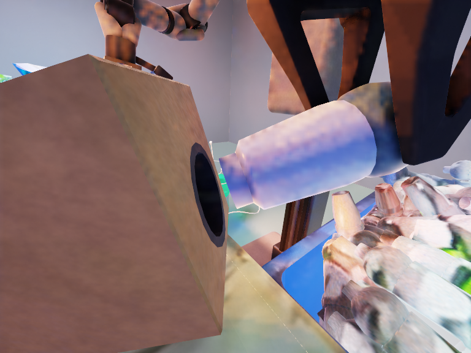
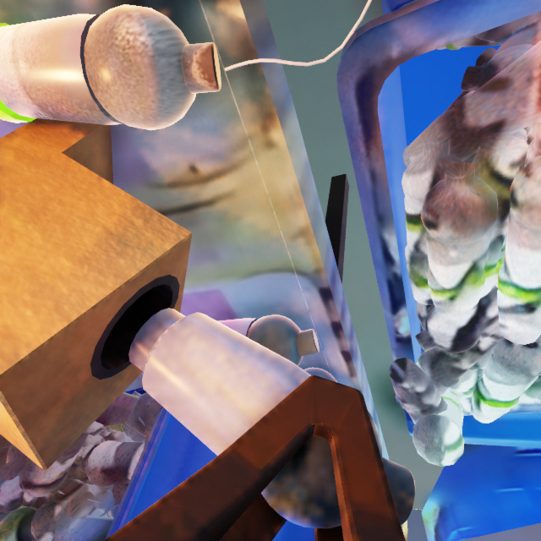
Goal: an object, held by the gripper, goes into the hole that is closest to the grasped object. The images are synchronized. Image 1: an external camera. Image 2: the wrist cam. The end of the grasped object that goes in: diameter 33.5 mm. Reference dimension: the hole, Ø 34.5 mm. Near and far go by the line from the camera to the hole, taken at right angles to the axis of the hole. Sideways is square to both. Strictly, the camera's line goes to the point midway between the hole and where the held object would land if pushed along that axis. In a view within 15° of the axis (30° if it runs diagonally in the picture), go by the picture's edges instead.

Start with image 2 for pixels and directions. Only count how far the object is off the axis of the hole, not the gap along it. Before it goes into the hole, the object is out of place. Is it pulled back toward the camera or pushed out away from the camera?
Pulled back
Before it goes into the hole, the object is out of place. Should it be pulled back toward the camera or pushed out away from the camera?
Pushed out
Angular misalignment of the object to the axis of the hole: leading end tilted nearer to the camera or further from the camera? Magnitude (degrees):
Further, 8 degrees
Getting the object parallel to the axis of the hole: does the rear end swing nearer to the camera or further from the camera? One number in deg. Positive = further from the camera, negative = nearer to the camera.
8
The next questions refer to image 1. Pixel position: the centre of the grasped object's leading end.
(228, 183)
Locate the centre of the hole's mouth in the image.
(210, 193)
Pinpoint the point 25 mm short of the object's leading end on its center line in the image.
(285, 162)
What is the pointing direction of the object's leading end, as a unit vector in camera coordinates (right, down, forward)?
[-0.94, 0.34, 0.00]
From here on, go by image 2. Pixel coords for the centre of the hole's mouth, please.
(140, 326)
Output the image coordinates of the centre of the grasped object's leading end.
(154, 336)
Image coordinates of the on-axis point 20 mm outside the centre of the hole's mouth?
(186, 358)
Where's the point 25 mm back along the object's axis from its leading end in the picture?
(212, 377)
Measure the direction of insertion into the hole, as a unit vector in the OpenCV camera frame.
[-0.84, -0.51, 0.17]
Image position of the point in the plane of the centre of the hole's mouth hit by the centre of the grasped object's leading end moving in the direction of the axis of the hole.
(137, 324)
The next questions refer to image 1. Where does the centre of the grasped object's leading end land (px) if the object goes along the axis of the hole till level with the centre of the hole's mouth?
(210, 187)
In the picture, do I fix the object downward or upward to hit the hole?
Fix it downward in the picture.
